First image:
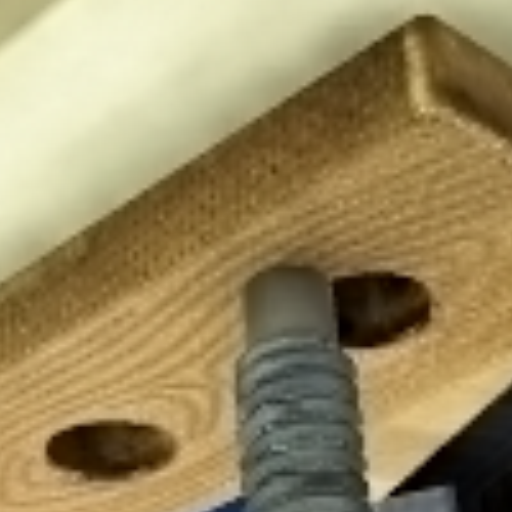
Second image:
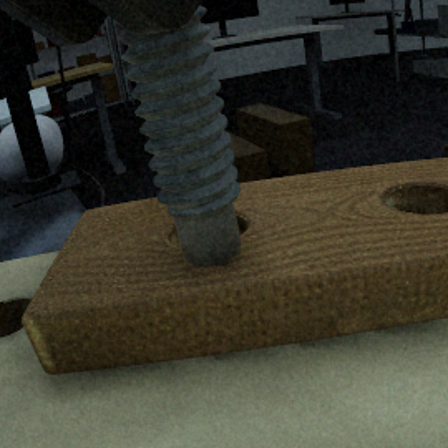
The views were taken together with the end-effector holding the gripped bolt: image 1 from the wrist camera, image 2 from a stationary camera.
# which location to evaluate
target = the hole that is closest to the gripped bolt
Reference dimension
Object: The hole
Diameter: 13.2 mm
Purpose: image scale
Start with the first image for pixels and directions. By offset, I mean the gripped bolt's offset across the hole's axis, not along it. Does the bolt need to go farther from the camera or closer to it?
Farther from the camera, by 6.8 mm.
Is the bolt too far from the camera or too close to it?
Too close to the camera, by 6.8 mm.
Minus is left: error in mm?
-7.1 mm
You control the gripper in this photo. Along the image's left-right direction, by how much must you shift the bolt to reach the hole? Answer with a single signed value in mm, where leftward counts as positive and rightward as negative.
-7.1 mm
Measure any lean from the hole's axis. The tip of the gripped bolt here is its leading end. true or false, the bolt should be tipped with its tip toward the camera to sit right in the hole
true
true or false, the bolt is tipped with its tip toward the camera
false
